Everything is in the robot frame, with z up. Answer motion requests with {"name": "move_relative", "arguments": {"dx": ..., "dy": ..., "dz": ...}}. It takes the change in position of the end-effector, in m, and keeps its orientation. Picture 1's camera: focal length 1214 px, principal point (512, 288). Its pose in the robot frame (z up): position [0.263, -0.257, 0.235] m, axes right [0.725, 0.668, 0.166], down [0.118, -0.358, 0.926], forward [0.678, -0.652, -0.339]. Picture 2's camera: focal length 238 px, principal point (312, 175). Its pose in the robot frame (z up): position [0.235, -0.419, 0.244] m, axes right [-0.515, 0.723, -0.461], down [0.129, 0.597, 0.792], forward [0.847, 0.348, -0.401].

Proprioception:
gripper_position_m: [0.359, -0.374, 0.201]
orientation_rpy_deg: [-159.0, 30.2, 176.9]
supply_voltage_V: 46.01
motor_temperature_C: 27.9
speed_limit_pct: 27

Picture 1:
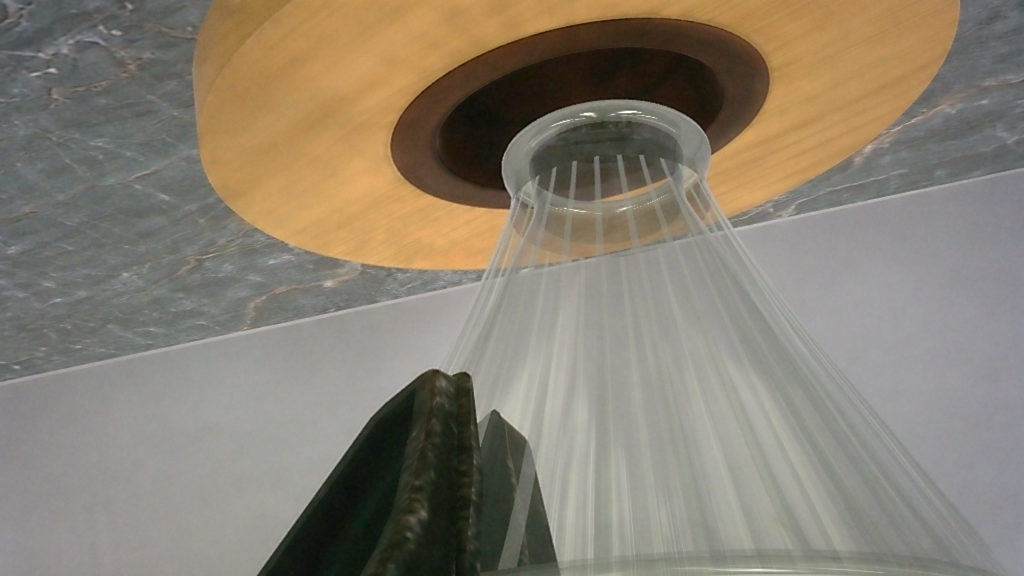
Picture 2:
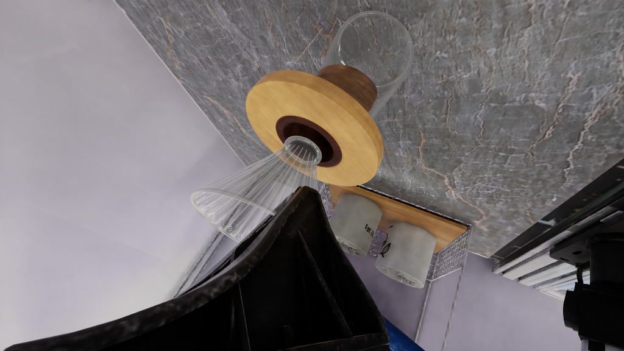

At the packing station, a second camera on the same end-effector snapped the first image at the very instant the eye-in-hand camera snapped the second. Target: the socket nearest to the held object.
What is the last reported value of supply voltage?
46.01 V
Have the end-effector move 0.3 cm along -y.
{"name": "move_relative", "arguments": {"dx": 0.000, "dy": -0.003, "dz": 0.000}}
